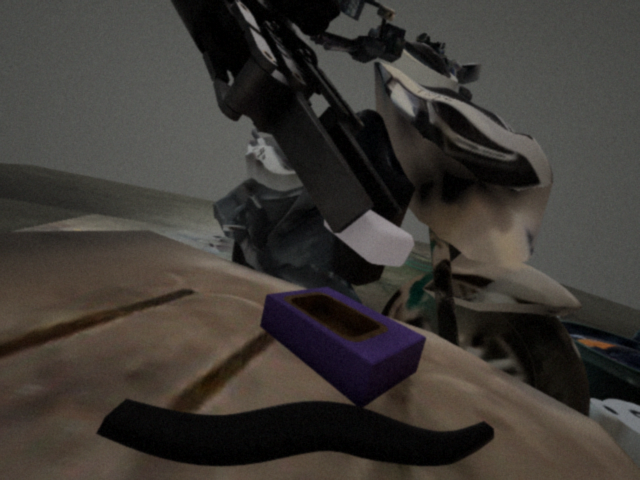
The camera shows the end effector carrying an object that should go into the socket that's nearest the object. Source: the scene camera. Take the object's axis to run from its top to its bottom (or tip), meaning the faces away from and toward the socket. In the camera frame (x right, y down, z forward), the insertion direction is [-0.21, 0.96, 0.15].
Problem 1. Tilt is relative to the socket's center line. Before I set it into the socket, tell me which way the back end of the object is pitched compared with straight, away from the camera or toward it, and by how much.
Toward the camera by 7°
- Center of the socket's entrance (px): (334, 312)
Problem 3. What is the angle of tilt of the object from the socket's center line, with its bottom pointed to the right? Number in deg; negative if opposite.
-13
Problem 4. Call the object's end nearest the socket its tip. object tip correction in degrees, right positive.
13
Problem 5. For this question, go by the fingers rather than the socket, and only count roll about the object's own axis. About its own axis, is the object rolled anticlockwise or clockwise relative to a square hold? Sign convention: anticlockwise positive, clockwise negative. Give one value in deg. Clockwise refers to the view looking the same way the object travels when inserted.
-15
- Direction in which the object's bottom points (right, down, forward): [-0.40, 0.87, 0.30]
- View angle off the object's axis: 75 degrees
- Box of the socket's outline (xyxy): [286, 293, 384, 339]
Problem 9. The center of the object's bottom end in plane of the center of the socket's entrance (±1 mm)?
No
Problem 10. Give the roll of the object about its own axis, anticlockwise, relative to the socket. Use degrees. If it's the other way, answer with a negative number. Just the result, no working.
-6
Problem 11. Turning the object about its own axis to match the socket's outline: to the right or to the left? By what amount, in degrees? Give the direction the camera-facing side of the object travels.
Right, 6 degrees
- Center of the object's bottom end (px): (359, 245)
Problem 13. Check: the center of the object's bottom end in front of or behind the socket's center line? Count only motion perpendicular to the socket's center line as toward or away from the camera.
Behind
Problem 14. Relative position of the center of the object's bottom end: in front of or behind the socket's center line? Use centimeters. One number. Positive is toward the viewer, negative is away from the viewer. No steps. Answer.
-0.71
